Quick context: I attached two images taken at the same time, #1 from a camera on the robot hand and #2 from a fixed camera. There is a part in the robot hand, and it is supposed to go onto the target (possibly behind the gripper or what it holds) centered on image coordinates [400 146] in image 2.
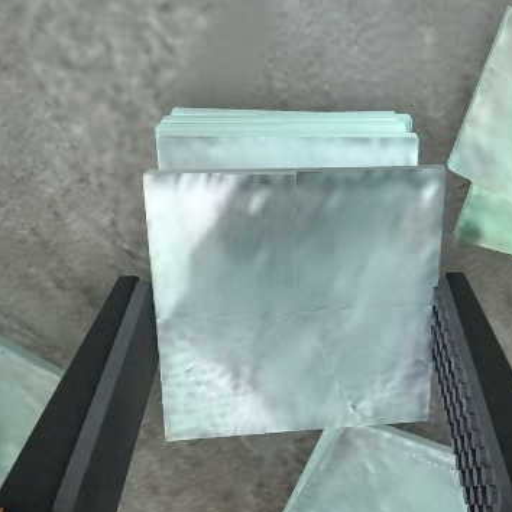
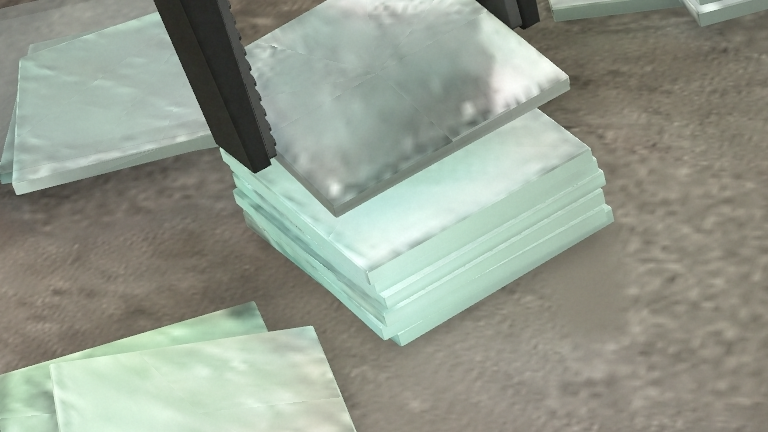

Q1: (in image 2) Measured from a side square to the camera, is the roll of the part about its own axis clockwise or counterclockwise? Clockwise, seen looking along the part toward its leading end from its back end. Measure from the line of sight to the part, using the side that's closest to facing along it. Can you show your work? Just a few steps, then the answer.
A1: Across its leading end, its midline runs from (260, 145) to (494, 24)
Square to the camera, that would run from (243, 114) to (515, 53)
So it's rolled about 24° counterclockwise
Final answer: counterclockwise
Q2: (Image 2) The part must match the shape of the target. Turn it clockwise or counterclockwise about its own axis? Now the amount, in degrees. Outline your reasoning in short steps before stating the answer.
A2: Across its leading end, its midline runs from (260, 145) to (494, 24)
Matched to the target, that would run from (260, 145) to (494, 24)
So it's rolled about 0°
Final answer: 0°
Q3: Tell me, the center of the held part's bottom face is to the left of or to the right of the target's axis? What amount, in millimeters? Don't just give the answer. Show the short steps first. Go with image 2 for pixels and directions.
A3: Leading end at (379, 84), target at (400, 146)
Gap along the axis ≈ 18.5 mm
Pushed straight on, it lands at (397, 147)
Its miss has a component of 3.1 px left
Scale that way ≈ 4.25 px/mm
Offset = 3.1 / 4.25 = 0.7 mm
Final answer: left, 0.7 mm
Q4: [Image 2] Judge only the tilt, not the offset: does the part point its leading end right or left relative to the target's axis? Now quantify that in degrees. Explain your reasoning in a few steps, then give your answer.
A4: Leading end at (379, 84)
10 mm back along its center line: (371, 49)
If it were straight, that would be at (369, 48)
The difference has a component of 1.9 px right
At about 4.36 px/mm, that's 1.9 / 4.36 = 0.4 mm
Its back end leans asin(0.4 / 10) = 2° that way, so its leading end points left
Final answer: left, 2°
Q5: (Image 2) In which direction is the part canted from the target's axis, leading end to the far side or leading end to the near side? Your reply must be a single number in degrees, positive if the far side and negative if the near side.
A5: +4
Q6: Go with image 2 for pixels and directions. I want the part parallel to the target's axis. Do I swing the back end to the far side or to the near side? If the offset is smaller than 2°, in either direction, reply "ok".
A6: far side
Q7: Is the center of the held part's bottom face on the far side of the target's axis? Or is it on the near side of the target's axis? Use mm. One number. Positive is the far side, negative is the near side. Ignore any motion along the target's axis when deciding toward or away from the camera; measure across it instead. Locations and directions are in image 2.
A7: -0.2
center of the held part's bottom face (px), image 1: (296, 307)
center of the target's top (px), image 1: (294, 269)
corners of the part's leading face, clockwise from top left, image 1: (143, 163), (444, 165), (425, 426), (168, 429)
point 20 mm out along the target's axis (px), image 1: (293, 310)
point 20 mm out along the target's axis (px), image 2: (380, 77)
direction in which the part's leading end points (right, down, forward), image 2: [0.17, 0.75, 0.64]
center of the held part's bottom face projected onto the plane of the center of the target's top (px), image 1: (297, 269)
